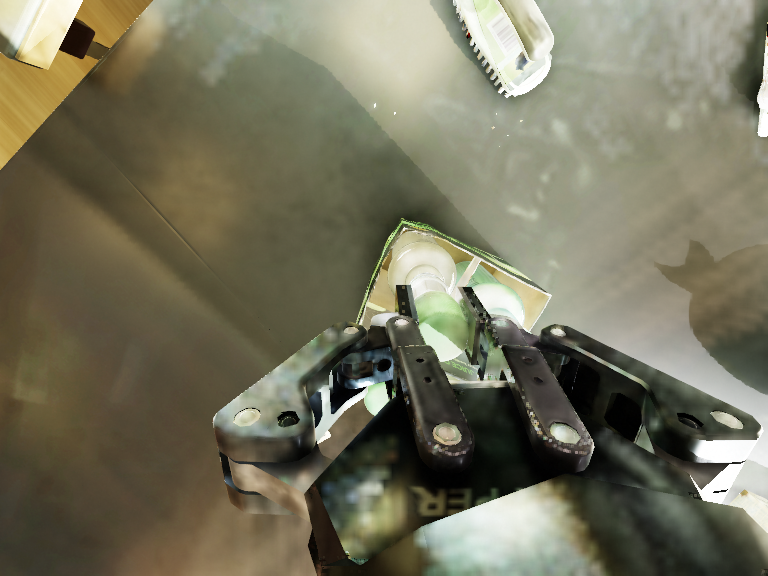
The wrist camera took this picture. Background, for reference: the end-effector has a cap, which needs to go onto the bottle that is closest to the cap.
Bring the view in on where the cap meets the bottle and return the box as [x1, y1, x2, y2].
[390, 260, 490, 360]
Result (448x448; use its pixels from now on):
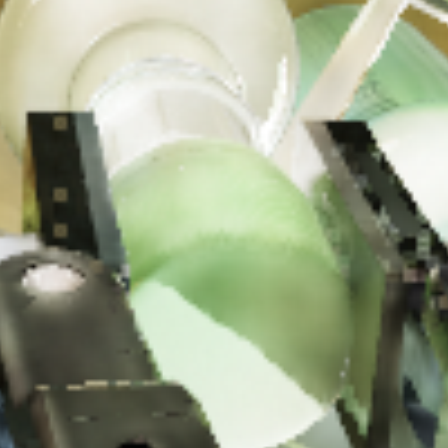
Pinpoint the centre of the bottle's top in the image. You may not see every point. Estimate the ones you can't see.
(185, 214)
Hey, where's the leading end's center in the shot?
(195, 241)
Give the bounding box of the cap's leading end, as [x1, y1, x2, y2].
[81, 136, 309, 341]
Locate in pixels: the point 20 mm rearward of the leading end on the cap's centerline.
(226, 336)
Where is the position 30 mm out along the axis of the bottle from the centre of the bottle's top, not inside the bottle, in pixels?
(216, 316)
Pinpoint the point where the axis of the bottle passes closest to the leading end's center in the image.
(197, 254)
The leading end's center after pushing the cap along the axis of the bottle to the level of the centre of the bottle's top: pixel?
(183, 202)
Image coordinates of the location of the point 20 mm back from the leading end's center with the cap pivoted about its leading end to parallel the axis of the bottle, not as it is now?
(217, 314)
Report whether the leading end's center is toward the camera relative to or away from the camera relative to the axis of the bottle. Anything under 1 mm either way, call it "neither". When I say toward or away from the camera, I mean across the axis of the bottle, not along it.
toward
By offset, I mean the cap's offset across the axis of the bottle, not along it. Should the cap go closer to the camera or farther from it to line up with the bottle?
Farther
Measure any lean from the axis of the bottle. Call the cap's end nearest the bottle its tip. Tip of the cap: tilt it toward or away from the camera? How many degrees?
Away, 7°
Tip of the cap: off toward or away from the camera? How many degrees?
Toward, 7°
